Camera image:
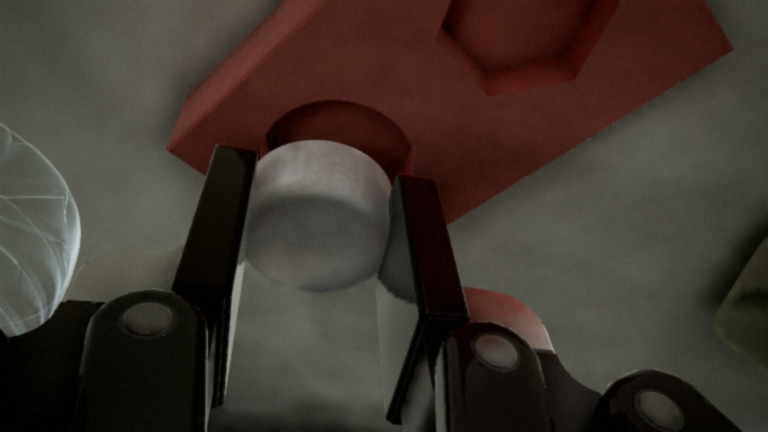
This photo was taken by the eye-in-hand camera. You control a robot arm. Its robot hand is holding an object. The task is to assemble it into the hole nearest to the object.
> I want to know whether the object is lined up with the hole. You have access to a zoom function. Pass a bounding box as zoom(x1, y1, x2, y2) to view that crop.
zoom(190, 30, 490, 330)
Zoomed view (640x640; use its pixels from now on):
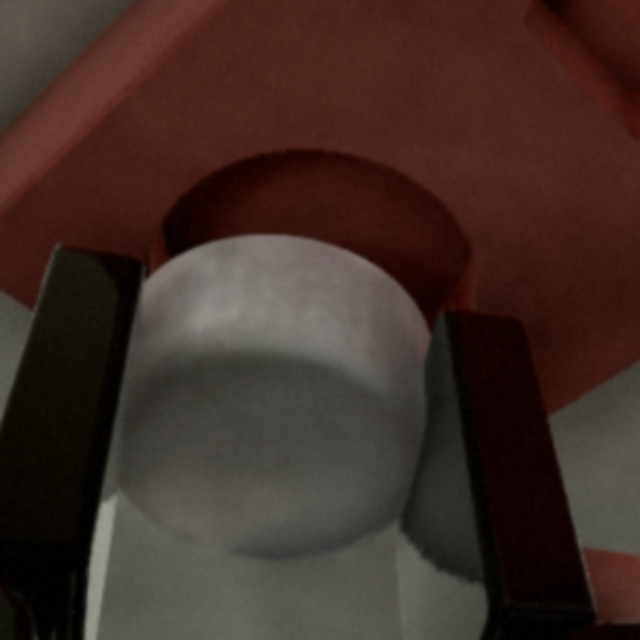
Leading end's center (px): [277, 358]
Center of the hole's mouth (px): [313, 286]
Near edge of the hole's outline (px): [328, 150]
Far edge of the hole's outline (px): [300, 401]
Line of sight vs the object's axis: 43.1 degrees
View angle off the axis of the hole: 40.0 degrees
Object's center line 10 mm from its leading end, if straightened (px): [268, 440]
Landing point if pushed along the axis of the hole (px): [281, 319]
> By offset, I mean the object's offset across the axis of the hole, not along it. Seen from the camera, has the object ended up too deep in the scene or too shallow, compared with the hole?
Too deep
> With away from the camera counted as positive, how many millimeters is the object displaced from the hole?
4.3 mm
